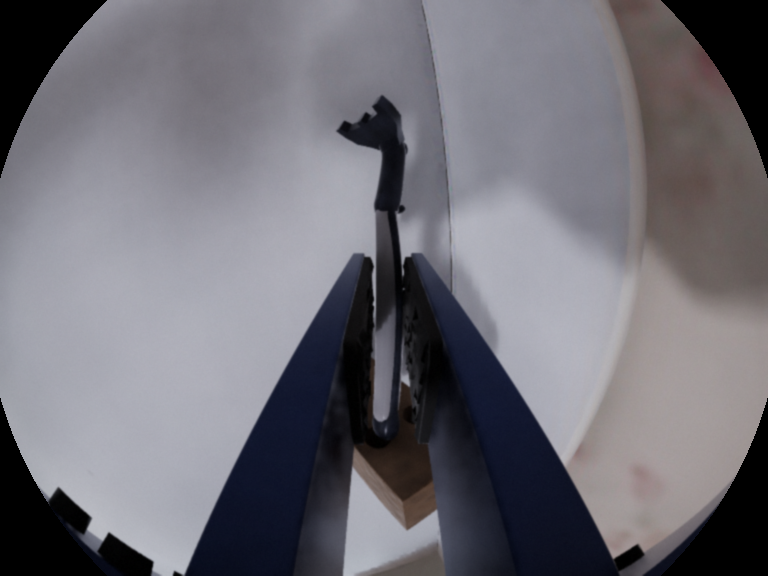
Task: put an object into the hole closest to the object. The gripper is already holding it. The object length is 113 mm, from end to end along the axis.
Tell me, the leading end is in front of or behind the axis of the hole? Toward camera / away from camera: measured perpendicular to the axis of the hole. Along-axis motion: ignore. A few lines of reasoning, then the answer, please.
Leading end at (386, 434), hole at (377, 437)
Gap along the axis ≈ 1.8 mm
Pushed straight in, it lands at (386, 437)
Its miss has a component of 1.7 px toward the viewer
Scale that way ≈ 1.93 px/mm
Offset = 1.7 / 1.93 = 0.9 mm
Final answer: in front
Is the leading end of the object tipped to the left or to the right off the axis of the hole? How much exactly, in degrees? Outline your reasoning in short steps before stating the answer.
Leading end at (386, 434)
50 mm back along its center line: (387, 307)
If it were straight, that would be at (368, 320)
The difference has a component of 22.9 px to the right
At about 3.31 px/mm, that's 22.9 / 3.31 = 6.9 mm
Its back end leans asin(6.9 / 50) = 8° that way, so its leading end points to the left
Final answer: 8° left
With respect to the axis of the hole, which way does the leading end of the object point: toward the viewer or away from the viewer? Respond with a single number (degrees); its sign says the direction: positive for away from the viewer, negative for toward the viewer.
-12
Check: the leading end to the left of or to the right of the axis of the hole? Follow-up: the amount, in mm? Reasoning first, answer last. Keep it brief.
Leading end at (386, 434), hole at (377, 437)
Gap along the axis ≈ 1.8 mm
Pushed straight in, it lands at (386, 437)
Its miss has a component of 9.1 px to the right
Scale that way ≈ 2.59 px/mm
Offset = 9.1 / 2.59 = 3.5 mm
Final answer: 3.5 mm right
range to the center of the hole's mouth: 11.2 cm
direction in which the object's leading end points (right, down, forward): [0.00, 0.99, 0.13]
